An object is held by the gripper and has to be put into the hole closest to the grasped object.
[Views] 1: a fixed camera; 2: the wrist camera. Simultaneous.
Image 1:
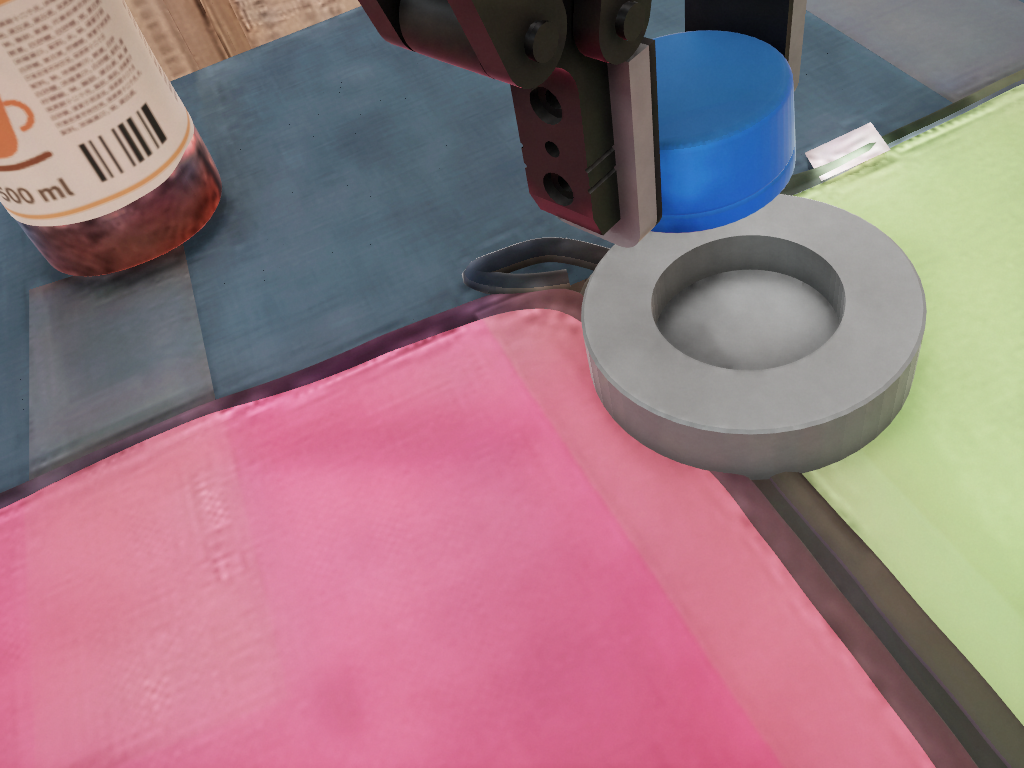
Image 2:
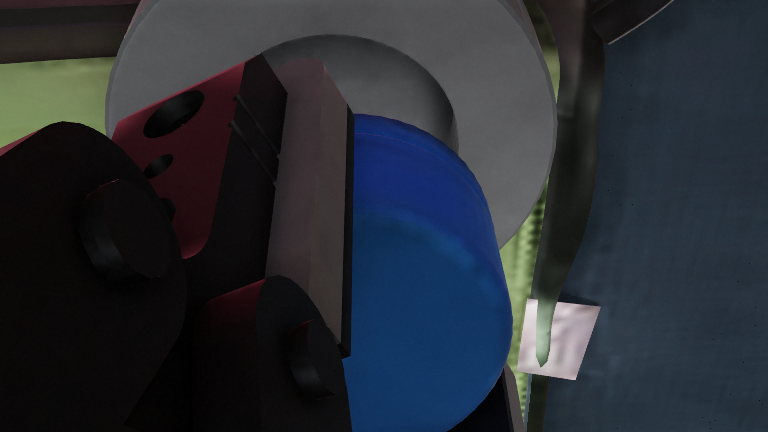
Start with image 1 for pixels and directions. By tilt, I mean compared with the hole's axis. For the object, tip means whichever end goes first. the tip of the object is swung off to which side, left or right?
right
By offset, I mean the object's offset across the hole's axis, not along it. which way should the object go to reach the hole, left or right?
right
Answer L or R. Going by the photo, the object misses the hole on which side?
L
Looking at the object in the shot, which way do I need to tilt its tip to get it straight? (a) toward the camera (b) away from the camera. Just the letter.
b
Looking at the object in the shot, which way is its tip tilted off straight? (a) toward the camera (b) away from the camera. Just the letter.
a
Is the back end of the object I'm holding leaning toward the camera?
No.
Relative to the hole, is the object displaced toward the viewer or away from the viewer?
Toward the viewer
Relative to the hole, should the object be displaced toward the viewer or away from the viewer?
Away from the viewer
